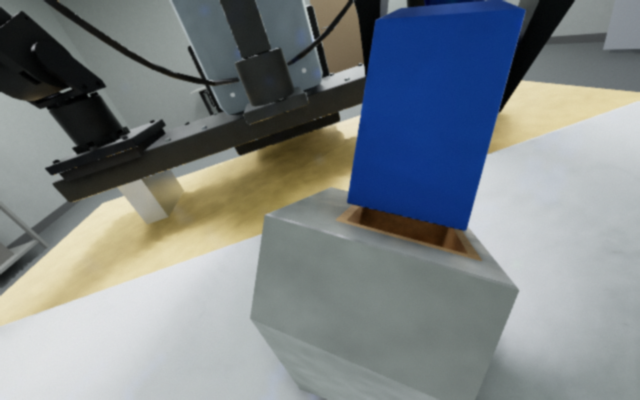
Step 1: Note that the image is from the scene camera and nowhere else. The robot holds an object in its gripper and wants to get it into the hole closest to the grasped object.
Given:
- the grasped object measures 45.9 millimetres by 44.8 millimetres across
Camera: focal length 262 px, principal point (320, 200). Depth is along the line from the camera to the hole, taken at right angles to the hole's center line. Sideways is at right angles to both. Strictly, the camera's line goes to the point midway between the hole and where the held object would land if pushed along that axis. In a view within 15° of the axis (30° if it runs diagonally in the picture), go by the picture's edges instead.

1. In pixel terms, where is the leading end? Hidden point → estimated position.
(409, 206)
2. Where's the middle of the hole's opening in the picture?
(404, 222)
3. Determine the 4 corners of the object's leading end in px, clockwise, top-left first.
(345, 203), (373, 191), (462, 209), (466, 231)
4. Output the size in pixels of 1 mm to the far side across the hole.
0.5
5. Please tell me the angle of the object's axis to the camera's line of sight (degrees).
78.9°
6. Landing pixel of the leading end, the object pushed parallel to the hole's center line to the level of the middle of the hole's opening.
(404, 222)
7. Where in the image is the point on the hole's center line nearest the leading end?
(408, 206)
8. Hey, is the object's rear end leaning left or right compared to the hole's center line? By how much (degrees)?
left, 3.0°
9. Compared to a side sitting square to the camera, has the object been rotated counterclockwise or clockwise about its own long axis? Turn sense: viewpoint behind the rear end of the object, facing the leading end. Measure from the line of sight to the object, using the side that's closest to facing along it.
clockwise
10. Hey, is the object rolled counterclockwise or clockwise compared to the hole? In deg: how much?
clockwise, 7.9°
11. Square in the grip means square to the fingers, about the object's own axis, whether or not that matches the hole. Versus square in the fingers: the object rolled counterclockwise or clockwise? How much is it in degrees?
clockwise, 8.5°
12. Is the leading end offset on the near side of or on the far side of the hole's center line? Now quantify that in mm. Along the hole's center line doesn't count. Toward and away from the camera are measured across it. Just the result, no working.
near side, 0.1 mm
